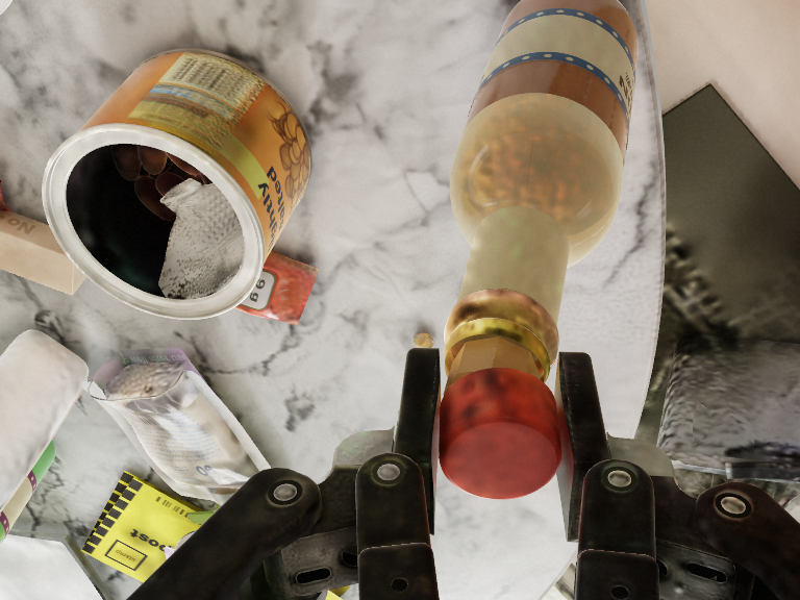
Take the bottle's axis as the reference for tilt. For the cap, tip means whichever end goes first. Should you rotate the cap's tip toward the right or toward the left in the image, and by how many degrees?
Toward the right, 11°
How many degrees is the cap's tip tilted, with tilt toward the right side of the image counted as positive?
-11°
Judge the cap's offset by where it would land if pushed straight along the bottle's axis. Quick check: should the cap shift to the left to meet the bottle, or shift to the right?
It should shift to the left.
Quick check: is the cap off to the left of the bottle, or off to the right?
It's off to the right.
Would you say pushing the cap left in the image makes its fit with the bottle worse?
No
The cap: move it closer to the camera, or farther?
Farther
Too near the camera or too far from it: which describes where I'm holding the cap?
Too near the camera.
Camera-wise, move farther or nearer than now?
Farther
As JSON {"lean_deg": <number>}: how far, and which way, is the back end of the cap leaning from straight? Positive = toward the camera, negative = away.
{"lean_deg": 3}
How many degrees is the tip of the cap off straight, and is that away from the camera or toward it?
3°, away from the camera
